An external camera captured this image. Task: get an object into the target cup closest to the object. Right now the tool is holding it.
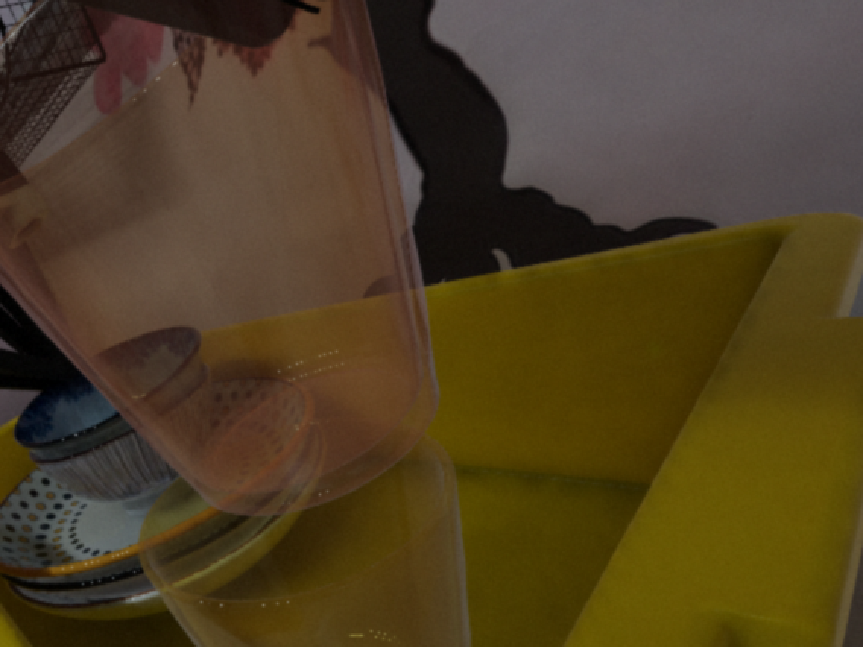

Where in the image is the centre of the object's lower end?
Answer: [304, 432]
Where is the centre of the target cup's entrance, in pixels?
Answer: [275, 492]
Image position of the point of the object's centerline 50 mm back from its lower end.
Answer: [209, 257]
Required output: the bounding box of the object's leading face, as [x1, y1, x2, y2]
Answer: [198, 362, 441, 520]
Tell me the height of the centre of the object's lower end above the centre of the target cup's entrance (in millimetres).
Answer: 15 mm
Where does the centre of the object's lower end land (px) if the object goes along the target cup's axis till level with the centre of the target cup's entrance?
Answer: [320, 480]
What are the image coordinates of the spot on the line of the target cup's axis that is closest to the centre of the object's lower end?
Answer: [257, 446]
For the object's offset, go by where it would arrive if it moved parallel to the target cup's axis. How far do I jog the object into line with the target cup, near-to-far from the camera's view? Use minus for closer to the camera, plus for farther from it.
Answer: +1 mm
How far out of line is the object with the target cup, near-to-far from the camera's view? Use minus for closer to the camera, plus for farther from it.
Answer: -1 mm
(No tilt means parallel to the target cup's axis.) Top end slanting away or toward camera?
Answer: toward
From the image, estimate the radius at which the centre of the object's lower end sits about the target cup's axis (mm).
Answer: 12 mm
